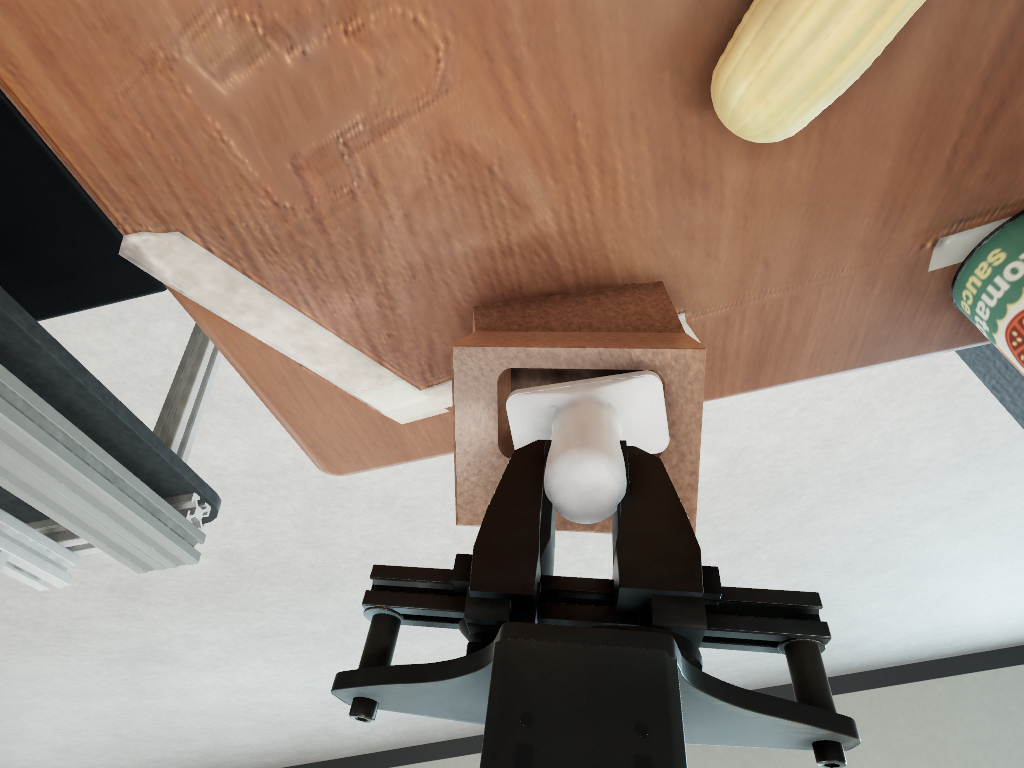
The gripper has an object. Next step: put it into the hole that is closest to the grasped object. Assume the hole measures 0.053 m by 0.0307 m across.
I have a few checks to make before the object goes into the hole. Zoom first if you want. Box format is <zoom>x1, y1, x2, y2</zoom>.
<zoom>370, 180, 740, 550</zoom>
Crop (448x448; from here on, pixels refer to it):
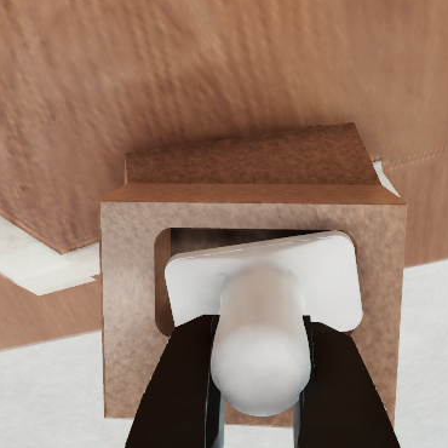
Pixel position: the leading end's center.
x=262, y=287
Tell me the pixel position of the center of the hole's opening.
x=253, y=285
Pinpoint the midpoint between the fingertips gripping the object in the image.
x=261, y=338
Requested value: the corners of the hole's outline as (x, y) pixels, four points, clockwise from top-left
x=153, y=227, x=358, y=230, x=353, y=344, x=155, y=337
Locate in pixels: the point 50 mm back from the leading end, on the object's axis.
x=259, y=375
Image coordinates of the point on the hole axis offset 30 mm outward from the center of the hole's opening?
x=250, y=319
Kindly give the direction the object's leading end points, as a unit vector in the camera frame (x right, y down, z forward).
[0.13, -0.28, 0.95]
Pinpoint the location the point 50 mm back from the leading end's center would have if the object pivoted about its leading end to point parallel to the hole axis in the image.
x=260, y=354
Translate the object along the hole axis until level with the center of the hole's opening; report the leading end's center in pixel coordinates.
x=262, y=286
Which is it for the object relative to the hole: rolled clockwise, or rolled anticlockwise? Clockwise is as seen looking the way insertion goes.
Anticlockwise
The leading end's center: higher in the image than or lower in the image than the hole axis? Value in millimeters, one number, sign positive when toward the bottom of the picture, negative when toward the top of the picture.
+0.1
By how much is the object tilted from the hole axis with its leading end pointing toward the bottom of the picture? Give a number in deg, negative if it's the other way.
-5
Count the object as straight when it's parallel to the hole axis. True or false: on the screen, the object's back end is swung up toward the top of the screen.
False
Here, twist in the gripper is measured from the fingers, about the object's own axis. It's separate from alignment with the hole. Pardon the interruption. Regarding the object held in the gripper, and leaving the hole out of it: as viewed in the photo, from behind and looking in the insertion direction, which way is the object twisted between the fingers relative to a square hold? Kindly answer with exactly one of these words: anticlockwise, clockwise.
anticlockwise
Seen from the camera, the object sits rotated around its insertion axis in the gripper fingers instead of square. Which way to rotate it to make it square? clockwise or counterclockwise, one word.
clockwise
